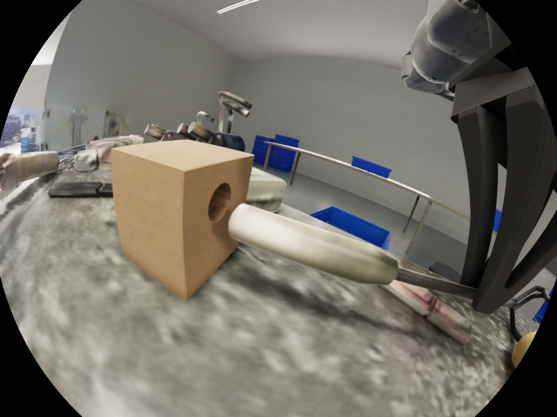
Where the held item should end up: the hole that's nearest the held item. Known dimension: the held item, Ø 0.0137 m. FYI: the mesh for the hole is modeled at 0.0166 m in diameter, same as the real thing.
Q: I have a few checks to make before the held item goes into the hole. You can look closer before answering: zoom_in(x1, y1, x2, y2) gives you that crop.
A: zoom_in(170, 100, 400, 330)
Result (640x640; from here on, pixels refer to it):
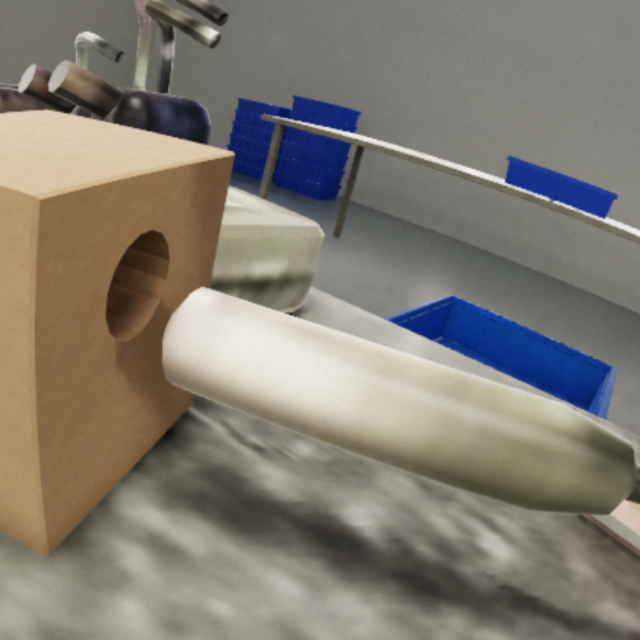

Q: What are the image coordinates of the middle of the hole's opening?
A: (139, 286)

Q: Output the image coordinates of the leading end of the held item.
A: (178, 331)

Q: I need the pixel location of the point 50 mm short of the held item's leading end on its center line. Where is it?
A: (542, 455)

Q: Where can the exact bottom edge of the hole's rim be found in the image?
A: (119, 341)

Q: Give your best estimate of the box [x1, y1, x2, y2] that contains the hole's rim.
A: [105, 230, 169, 341]

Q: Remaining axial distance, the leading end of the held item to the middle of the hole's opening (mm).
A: 8.4 mm

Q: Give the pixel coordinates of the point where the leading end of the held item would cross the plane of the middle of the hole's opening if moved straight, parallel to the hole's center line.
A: (127, 311)

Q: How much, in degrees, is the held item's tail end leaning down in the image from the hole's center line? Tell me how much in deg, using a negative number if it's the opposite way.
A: 0

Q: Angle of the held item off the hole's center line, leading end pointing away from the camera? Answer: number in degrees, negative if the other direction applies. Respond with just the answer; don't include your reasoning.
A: +4

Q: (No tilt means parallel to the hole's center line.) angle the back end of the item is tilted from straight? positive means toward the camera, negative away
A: +4°

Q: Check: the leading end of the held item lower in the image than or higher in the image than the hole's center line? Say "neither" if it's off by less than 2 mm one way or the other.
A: Lower

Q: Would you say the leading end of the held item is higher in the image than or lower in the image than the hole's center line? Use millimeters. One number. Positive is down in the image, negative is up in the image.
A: +4.0
